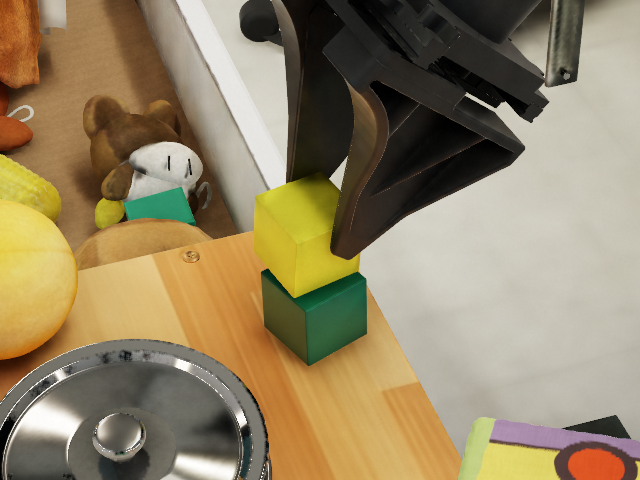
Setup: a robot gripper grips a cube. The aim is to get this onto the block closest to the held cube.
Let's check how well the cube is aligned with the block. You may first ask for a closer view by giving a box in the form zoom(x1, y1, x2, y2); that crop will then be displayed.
zoom(210, 150, 440, 380)
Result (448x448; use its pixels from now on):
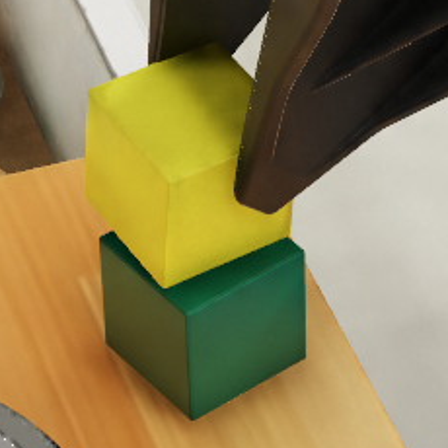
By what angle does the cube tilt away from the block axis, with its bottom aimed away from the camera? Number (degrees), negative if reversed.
3
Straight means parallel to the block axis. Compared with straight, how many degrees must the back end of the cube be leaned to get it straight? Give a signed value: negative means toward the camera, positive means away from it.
+3°
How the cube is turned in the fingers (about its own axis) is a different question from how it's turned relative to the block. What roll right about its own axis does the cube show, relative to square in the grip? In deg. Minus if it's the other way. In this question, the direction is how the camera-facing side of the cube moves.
1
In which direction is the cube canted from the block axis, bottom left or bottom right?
Left
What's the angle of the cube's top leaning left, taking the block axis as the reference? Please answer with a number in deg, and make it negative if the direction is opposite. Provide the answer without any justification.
-4
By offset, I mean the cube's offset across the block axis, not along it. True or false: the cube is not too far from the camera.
False
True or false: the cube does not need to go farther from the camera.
True
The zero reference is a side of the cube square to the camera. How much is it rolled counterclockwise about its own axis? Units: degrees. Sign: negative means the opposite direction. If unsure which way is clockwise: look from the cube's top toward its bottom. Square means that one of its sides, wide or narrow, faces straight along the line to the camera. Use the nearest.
35
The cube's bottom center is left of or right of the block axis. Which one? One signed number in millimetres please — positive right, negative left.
-2.6
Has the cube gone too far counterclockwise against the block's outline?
No
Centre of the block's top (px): x=201, y=242
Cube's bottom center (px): x=187, y=216
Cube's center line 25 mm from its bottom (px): x=192, y=123
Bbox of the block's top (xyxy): [95, 173, 307, 315]
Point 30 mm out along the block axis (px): x=197, y=124
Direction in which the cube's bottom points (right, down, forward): [-0.05, 0.72, 0.69]
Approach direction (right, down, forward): [0.02, 0.76, 0.65]
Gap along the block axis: 2.0 mm
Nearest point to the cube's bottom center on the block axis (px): x=200, y=235
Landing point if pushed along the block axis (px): x=187, y=224
